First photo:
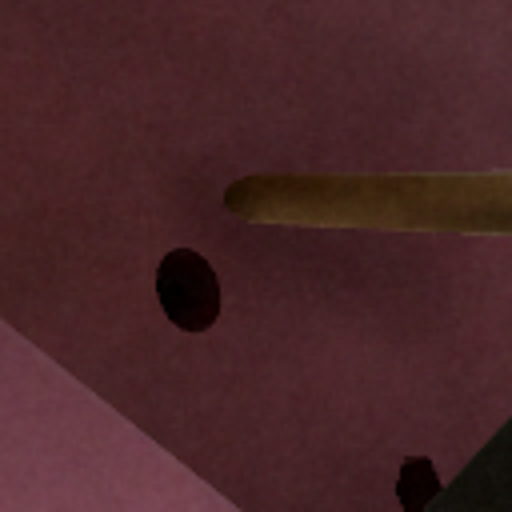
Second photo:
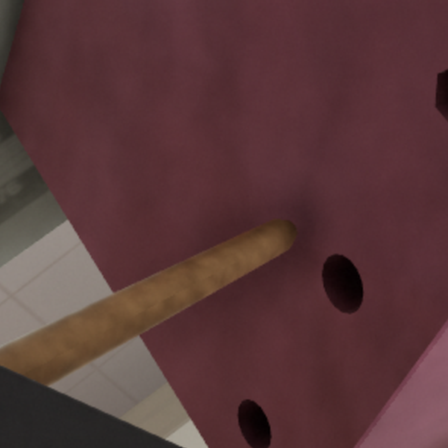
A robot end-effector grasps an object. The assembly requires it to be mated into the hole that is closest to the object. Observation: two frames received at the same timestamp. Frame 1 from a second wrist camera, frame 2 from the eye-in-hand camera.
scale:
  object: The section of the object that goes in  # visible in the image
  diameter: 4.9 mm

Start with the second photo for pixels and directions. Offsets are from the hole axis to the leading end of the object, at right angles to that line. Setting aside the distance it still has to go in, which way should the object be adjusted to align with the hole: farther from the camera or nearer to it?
Nearer
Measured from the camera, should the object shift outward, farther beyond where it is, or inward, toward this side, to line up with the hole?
Inward
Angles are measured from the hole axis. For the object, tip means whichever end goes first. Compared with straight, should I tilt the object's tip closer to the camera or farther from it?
Closer to the camera.
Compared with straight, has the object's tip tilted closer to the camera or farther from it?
Farther from the camera.
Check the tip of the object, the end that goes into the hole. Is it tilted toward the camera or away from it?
Away from it
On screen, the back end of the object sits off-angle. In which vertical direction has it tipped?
Down
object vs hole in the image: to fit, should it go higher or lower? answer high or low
low
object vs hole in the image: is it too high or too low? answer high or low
high
